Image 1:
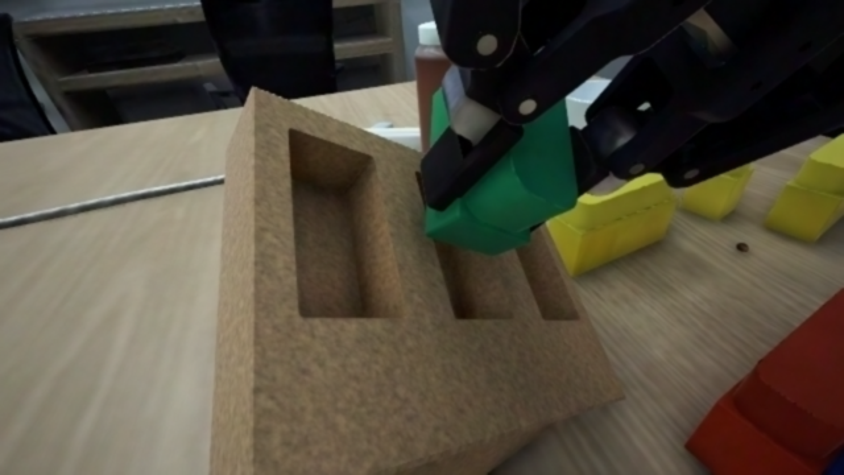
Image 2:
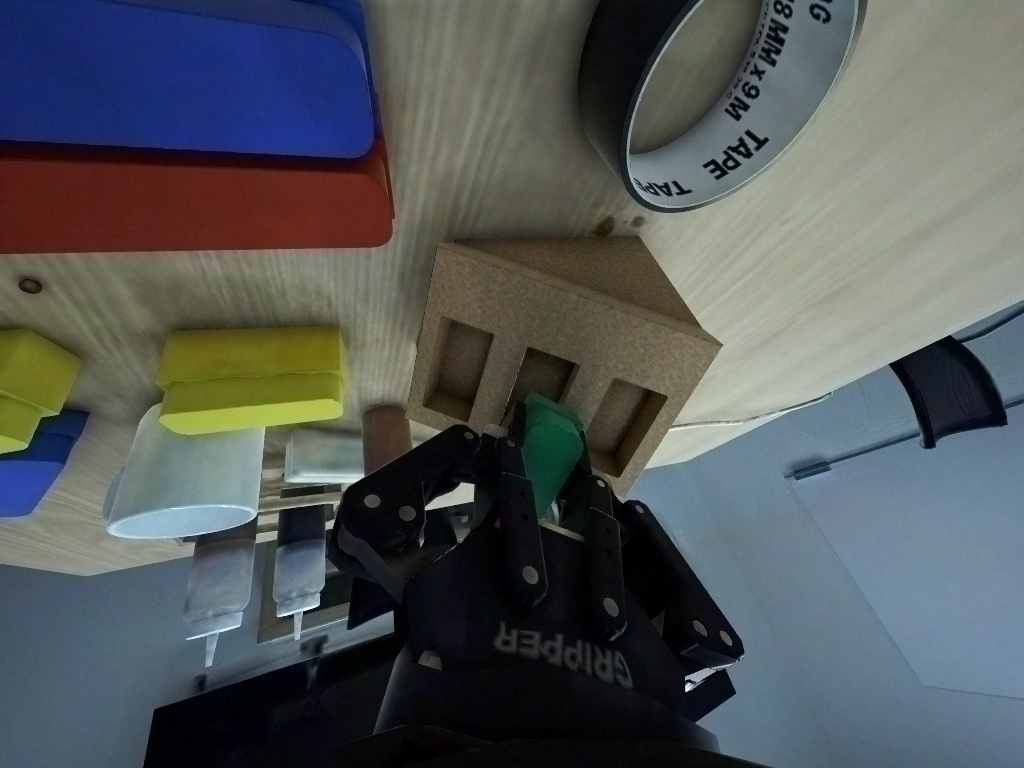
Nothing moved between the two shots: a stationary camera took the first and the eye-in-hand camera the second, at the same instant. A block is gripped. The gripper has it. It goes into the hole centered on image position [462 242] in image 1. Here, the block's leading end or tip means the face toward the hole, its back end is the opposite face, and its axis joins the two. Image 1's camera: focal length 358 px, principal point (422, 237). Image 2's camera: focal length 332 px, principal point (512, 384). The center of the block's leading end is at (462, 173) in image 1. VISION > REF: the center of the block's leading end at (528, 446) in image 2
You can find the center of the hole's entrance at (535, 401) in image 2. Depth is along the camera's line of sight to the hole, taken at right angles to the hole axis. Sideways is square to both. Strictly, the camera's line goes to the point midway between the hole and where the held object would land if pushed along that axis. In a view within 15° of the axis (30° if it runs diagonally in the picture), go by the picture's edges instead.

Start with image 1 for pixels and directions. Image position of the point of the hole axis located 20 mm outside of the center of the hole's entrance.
(500, 215)

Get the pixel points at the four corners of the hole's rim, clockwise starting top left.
(414, 170), (468, 188), (515, 319), (455, 319)

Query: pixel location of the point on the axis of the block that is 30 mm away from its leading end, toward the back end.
(519, 132)

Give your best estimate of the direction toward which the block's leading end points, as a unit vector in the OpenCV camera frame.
[-0.53, 0.30, 0.79]

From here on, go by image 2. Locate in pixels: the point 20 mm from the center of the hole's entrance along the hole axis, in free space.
(531, 418)

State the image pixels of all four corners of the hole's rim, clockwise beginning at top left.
(526, 345), (581, 365), (543, 450), (496, 433)

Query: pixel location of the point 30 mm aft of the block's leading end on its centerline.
(532, 471)

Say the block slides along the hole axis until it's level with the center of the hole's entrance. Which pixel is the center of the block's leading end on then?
(531, 433)

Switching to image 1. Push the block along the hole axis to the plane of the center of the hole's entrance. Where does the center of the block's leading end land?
(439, 194)

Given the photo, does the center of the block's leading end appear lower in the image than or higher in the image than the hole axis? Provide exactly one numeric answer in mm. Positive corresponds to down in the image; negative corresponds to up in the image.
-21.2

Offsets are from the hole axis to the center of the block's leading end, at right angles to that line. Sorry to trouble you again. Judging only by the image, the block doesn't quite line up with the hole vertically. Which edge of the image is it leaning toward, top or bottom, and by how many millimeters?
Top, 21.2 mm

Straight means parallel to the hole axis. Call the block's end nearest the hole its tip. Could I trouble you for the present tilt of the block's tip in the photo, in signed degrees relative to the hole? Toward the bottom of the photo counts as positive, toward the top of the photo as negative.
-6.5°

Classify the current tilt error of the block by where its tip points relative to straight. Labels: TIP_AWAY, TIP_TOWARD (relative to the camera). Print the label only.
TIP_AWAY

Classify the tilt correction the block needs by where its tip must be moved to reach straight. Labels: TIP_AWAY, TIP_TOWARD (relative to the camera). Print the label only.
TIP_TOWARD

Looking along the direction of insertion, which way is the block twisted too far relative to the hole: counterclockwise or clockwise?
clockwise
